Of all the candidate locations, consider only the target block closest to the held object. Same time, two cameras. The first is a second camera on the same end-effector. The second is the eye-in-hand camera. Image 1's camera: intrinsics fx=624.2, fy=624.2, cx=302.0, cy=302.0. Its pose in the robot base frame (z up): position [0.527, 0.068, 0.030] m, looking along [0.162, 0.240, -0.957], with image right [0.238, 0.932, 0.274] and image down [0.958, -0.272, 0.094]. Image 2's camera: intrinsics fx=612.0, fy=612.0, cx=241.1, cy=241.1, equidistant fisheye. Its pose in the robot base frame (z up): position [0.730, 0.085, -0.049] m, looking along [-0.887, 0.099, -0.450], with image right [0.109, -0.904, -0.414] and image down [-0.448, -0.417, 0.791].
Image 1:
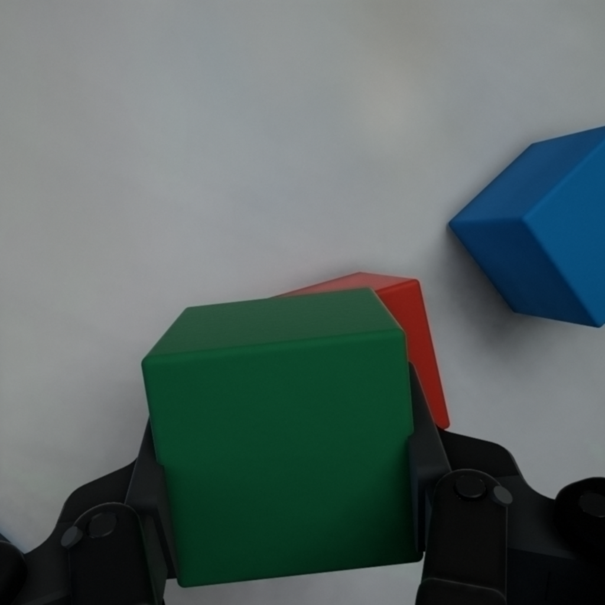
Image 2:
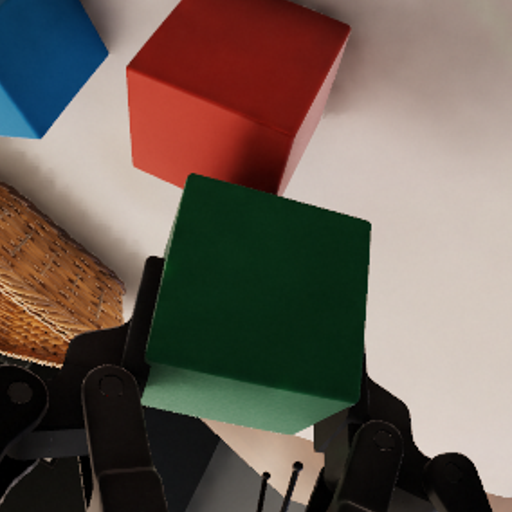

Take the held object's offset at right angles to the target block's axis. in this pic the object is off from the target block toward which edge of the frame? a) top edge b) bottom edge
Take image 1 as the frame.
a
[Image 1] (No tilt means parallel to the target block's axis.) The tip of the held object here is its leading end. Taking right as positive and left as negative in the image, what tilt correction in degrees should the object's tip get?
-15°
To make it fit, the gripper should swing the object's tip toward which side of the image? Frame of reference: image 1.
Left
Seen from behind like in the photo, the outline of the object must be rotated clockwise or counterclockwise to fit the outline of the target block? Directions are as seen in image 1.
counterclockwise
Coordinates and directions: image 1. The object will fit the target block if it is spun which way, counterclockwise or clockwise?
counterclockwise
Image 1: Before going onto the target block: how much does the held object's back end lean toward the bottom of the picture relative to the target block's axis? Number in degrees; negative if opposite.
5
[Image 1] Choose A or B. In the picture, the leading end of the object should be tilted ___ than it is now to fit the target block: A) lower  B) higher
A
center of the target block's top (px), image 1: x=364, y=378
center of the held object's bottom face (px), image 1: x=288, y=383
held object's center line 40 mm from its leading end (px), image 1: x=287, y=444
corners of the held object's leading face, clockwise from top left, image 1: x=183, y=306, x=372, y=285, x=387, y=456, x=209, y=476
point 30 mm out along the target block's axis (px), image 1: x=408, y=403
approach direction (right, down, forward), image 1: [-0.27, -0.09, 0.96]
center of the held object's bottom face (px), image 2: x=259, y=237
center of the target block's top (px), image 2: x=200, y=154
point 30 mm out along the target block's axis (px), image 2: x=150, y=235
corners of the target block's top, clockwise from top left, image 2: x=123, y=66, x=294, y=137, x=266, y=229, x=130, y=167
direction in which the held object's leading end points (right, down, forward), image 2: [0.15, -0.86, 0.48]
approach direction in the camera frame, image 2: [0.41, -0.79, 0.45]
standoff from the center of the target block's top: 11.9 mm
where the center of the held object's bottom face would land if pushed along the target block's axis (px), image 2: x=275, y=206
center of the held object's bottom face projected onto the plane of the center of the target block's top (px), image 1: x=278, y=374
